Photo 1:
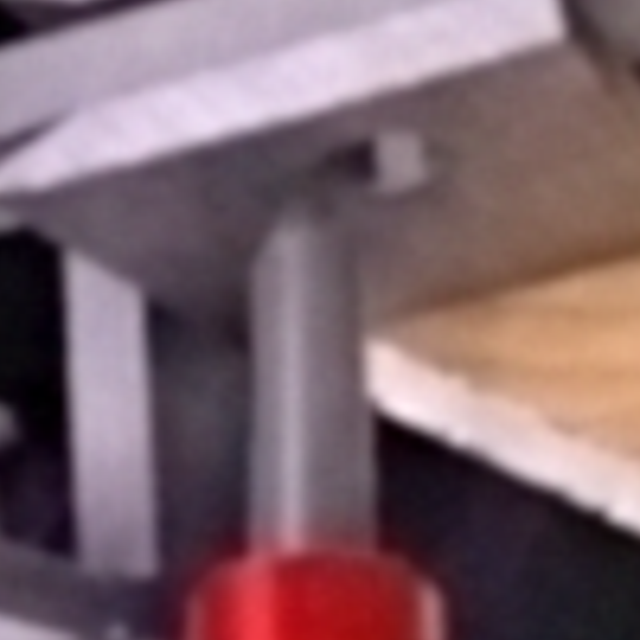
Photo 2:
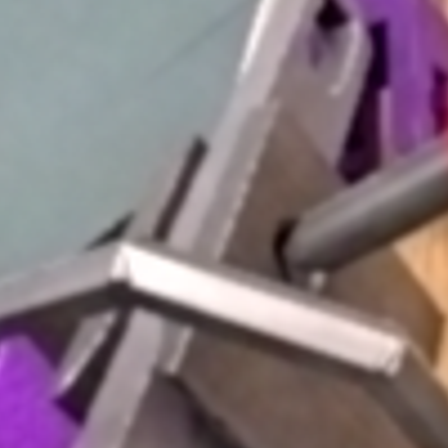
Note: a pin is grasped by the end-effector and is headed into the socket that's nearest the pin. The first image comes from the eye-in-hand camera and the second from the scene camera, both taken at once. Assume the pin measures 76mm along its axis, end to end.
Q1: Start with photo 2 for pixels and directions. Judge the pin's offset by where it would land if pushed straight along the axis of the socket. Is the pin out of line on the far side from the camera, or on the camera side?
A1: On the camera side, 6.7 mm.

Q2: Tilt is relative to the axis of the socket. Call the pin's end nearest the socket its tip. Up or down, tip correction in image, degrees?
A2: Up 9.9°

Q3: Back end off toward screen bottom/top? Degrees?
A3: Toward screen top, 9.9°

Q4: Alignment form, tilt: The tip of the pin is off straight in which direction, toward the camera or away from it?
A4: The tip is off straight by 7.3° away from the camera.
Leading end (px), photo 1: (309, 209)
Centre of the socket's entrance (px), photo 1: (383, 163)
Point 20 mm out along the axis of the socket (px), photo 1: (410, 396)
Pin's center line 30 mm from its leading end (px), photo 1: (313, 553)
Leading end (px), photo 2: (296, 258)
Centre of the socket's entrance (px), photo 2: (298, 257)
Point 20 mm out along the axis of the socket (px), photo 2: (424, 222)
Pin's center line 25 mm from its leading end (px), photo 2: (441, 178)
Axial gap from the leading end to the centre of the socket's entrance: 4.1 mm
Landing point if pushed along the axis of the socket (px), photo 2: (271, 265)
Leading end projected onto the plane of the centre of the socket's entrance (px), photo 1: (304, 162)
